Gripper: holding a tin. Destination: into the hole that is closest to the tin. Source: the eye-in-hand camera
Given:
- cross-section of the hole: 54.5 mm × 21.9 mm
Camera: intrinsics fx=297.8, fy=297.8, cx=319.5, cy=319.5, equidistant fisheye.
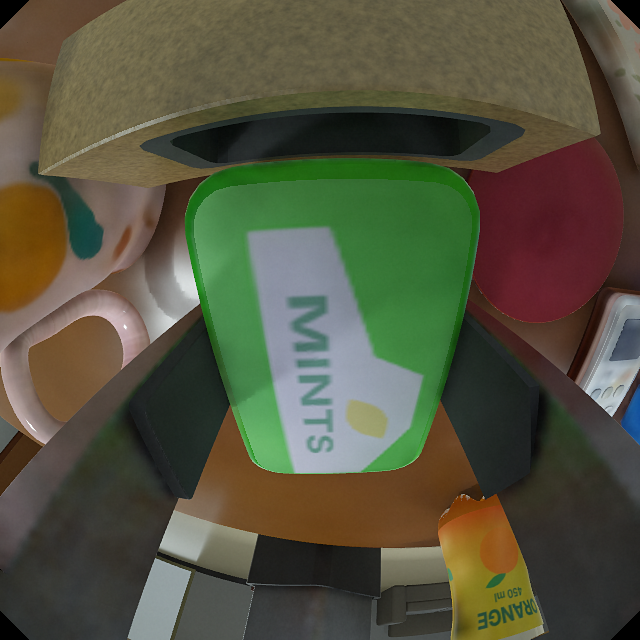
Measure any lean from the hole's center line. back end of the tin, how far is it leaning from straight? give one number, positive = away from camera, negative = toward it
+16°
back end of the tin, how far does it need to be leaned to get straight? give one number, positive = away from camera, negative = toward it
-16°
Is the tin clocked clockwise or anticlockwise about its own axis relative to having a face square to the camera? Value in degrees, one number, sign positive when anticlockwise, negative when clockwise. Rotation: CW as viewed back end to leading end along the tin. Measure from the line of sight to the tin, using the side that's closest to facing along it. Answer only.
-1
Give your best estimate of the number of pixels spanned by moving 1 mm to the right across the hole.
5.6
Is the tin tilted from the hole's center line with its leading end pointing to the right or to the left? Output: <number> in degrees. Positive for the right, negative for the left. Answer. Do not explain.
0
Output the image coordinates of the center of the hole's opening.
(329, 136)
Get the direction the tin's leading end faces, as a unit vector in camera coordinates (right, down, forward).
[-0.04, -0.85, -0.52]
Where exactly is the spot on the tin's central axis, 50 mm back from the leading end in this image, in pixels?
(334, 374)
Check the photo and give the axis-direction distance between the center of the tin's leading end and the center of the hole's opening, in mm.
4.4 mm
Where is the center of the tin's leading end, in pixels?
(331, 158)
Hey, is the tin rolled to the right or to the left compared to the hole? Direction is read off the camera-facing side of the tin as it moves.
right
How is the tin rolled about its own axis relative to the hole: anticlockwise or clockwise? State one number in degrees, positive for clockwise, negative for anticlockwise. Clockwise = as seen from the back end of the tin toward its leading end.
5
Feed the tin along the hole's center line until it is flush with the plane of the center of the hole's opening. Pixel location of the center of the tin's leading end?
(330, 136)
